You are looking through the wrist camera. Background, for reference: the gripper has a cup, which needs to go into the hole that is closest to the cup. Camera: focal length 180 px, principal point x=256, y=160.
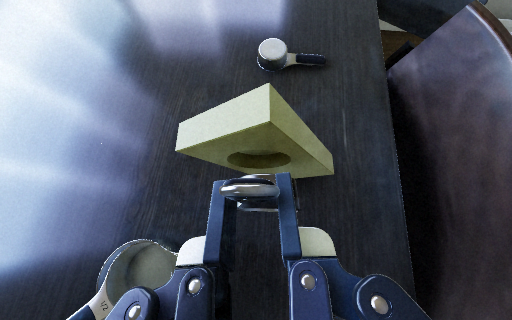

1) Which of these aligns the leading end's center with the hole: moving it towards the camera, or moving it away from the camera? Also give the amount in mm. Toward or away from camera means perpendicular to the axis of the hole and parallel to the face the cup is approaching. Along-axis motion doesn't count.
Can't tell exactly from this view: probably between 3.0 mm towards and 12.0 mm away. A closer look or another angle would help.

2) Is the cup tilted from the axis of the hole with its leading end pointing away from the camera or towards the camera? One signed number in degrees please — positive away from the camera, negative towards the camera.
1

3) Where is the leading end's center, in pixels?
x=264, y=180

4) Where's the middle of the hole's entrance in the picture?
x=258, y=160

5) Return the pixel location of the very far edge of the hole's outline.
x=259, y=168

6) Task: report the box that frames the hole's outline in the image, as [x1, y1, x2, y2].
[226, 149, 291, 168]

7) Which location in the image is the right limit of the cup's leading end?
x=295, y=180

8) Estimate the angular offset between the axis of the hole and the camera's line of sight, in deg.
73

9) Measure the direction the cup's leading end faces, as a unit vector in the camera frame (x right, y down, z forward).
[0.02, -0.95, 0.31]

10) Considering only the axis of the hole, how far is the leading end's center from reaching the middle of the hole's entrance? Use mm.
20.0 mm

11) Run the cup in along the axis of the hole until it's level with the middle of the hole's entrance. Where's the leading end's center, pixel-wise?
x=264, y=159
